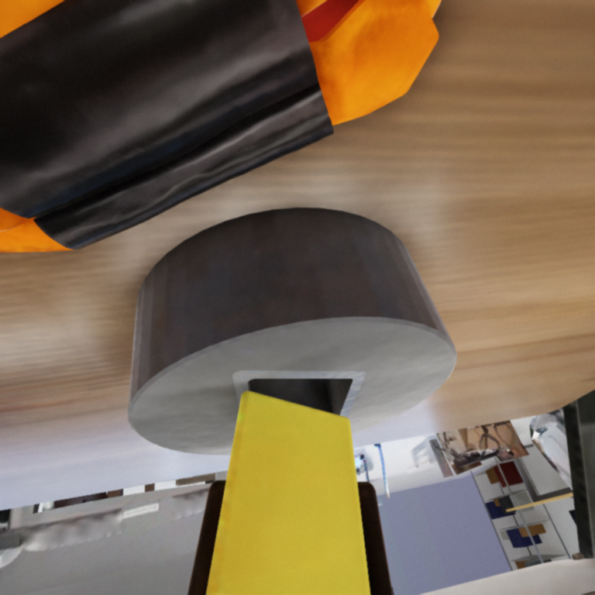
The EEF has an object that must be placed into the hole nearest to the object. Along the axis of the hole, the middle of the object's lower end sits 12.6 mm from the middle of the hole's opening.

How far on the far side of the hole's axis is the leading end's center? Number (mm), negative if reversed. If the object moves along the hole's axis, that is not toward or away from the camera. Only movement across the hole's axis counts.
-2.9

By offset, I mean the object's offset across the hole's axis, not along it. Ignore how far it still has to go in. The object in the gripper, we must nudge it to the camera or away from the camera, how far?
Away from the camera, 2.9 mm.

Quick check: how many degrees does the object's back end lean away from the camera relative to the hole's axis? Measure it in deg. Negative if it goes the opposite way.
-20

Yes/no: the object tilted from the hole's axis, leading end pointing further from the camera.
yes

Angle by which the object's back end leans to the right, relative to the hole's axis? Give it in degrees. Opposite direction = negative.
-10

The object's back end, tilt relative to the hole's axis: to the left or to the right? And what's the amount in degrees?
10 deg left

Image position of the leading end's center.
x=296, y=450

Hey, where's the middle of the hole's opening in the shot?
x=300, y=407

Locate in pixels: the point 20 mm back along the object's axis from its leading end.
x=294, y=530

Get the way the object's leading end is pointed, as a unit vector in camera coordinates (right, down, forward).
[0.02, -0.57, 0.82]

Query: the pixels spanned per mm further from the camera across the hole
1.1

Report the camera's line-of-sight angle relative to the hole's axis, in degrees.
71

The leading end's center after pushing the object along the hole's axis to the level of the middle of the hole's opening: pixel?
x=288, y=406
